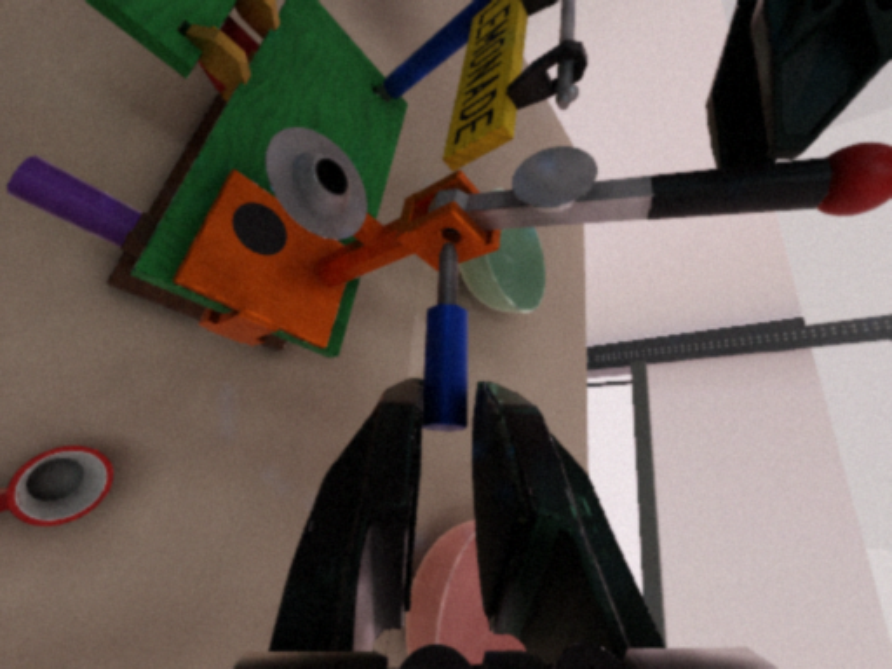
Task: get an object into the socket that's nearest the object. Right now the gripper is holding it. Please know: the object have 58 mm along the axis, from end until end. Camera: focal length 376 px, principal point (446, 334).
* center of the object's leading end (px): (448, 245)
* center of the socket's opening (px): (450, 235)
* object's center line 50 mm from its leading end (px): (444, 397)
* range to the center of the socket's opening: 13.0 cm
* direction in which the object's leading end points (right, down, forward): [0.02, -0.92, 0.38]
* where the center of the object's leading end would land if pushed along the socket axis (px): (451, 232)
